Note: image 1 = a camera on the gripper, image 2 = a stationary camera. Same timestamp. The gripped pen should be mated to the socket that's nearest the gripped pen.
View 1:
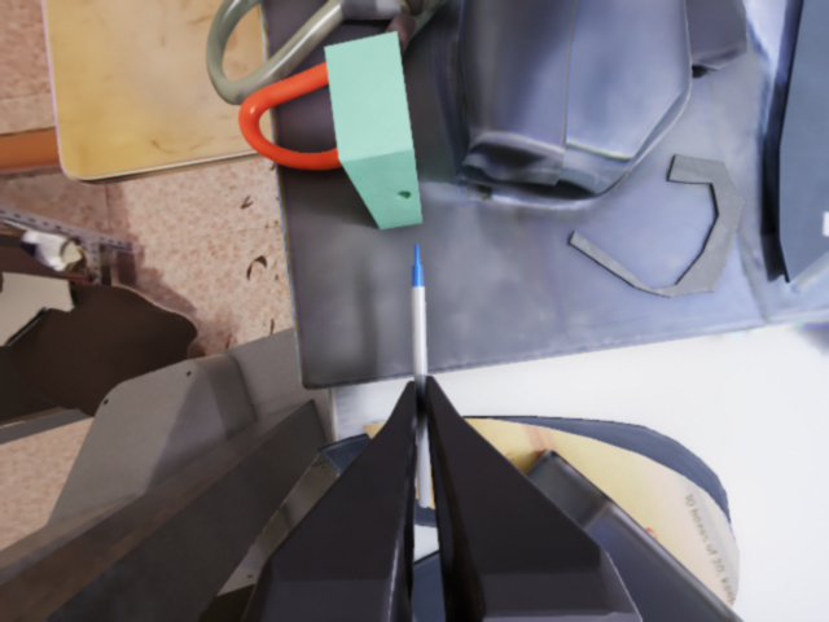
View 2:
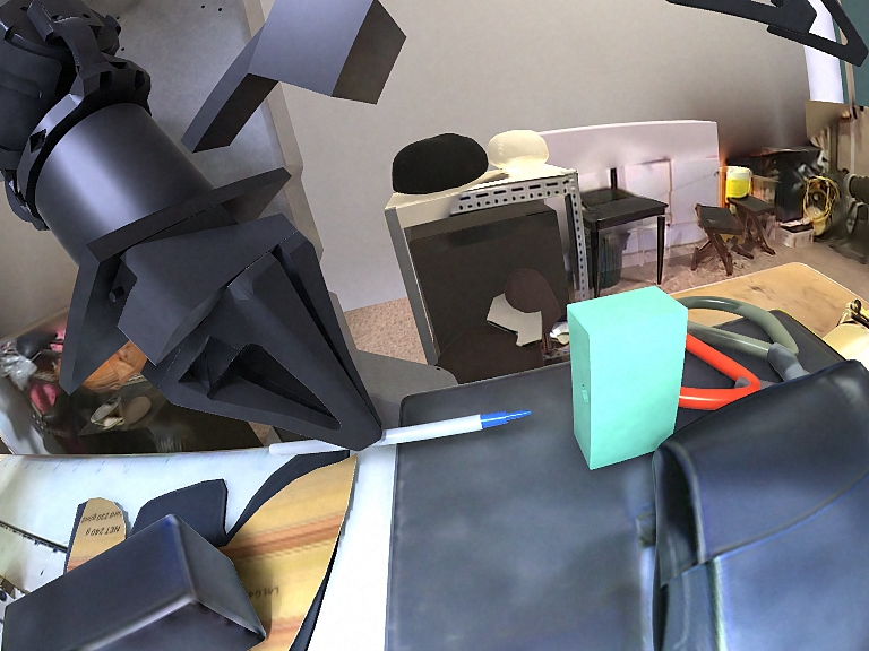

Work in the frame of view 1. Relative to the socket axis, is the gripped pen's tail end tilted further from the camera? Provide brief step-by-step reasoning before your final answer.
If it were straight, the gripped pen would be seen about 74° from end-on
It's seen about 78° from end-on
Its tail end leans 78 - 74 = 4° further from the camera, so its leading end points nearer to the camera
Answer: yes
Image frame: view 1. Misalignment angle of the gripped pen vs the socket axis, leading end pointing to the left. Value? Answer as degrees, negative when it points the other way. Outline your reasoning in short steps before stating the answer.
Leading end at (416, 244)
50 mm back along its center line: (420, 362)
If it were straight, that would be at (433, 363)
The difference has a component of 12.7 px to the left
At about 2.38 px/mm, that's 12.7 / 2.38 = 5.3 mm
Its tail end leans asin(5.3 / 50) = 6° that way, so its leading end points to the right
Answer: -6
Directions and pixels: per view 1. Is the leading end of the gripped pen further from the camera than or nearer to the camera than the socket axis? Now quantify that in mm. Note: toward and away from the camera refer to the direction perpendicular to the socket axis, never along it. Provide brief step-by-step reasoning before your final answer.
View 1: leading end at (416, 244), socket at (402, 195)
View 2: leading end at (530, 411), socket at (584, 393)
Let g be the gap along the axis, d the offset away from view 1's camera, and s the offset to the right in view 1
s ≈ 3.0 mm
In view 1 it looks 19.2 mm out along the axis: 0.9 g + 0.44 d - 0.01 s = 19.2
In view 2 it looks 1.9 mm across the axis (down is positive): 0.75 d + 0.66 s = 1.9
Solving: g = 21.4 mm, d = -0.1 mm
Answer: nearer, 0.1 mm
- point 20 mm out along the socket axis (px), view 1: (409, 241)
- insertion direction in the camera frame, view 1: [-0.14, -0.99, 0.04]
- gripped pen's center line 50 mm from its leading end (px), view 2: (399, 435)
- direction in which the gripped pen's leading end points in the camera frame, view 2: [0.95, -0.22, -0.22]
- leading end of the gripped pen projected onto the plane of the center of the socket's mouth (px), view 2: (587, 398)
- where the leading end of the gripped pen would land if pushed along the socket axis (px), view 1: (409, 194)
